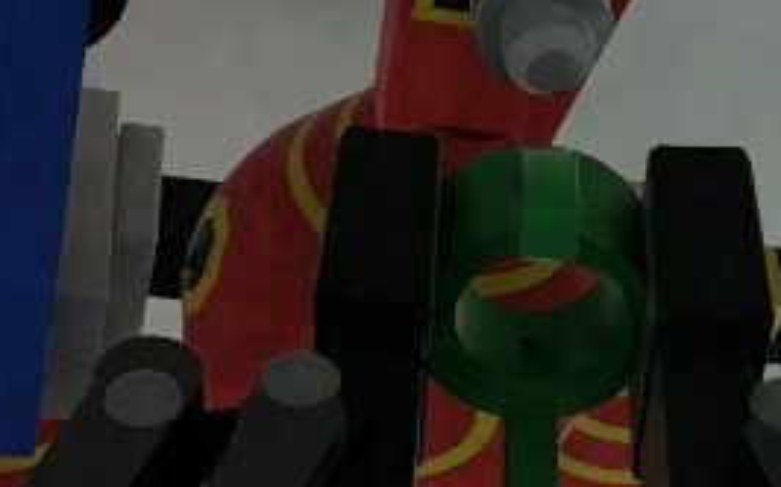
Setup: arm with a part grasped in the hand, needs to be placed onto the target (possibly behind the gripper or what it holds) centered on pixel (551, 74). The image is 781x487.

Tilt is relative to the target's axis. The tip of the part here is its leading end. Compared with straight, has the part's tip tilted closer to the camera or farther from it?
Farther from the camera.
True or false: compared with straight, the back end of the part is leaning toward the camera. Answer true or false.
true
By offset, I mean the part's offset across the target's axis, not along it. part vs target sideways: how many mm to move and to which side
3.1 mm, right
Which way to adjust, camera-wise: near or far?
Near.
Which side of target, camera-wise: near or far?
Far.
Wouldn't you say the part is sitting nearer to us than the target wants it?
No
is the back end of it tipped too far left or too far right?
left
